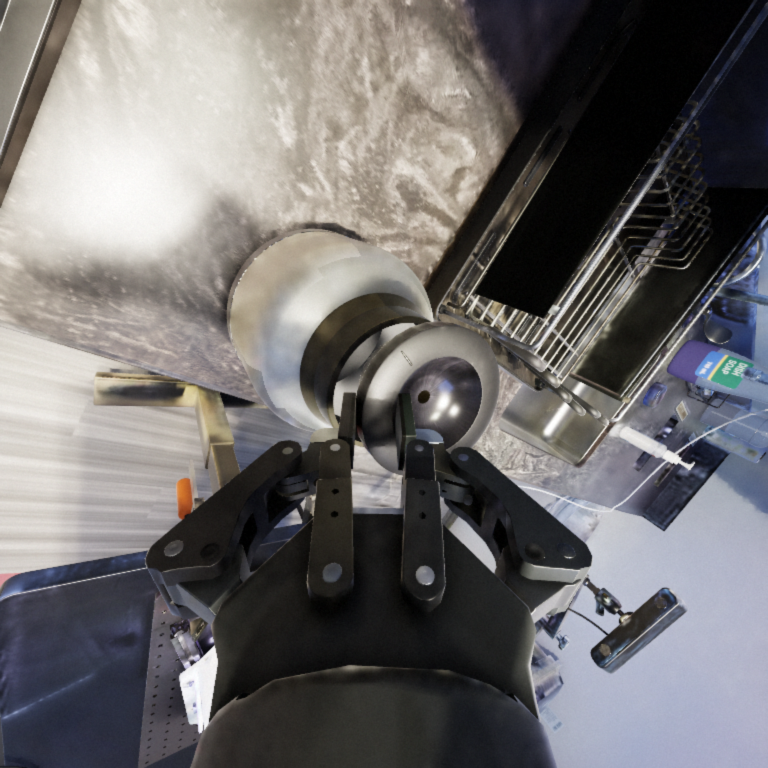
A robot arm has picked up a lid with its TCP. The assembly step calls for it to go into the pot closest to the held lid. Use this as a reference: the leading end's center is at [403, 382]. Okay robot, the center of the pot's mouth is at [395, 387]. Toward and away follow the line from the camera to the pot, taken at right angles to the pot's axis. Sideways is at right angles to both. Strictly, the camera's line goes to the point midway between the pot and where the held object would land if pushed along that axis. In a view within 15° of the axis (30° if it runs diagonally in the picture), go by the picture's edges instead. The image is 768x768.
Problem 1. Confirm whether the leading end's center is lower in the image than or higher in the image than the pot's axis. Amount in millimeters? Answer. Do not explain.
6 mm higher

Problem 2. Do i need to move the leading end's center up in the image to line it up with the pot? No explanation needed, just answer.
No

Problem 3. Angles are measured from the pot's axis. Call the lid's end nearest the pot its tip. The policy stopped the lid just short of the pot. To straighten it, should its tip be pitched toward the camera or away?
Its tip should be pitched toward the camera.

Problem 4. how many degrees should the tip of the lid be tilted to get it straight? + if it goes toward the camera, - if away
+9°

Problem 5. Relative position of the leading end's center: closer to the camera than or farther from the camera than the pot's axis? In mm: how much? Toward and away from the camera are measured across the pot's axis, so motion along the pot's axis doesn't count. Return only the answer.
5 mm closer

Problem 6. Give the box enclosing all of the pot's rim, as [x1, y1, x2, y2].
[333, 323, 448, 444]

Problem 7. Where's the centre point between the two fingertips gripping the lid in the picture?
[376, 406]

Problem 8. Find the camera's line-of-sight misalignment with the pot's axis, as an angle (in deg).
44

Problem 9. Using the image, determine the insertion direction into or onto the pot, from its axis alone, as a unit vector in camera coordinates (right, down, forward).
[-0.50, -0.45, 0.74]

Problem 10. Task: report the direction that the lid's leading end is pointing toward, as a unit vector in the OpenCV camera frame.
[-0.44, -0.33, 0.84]

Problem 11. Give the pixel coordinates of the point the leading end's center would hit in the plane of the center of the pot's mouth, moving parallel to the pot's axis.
[397, 377]

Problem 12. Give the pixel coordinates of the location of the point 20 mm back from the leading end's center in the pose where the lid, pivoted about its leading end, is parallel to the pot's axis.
[421, 397]
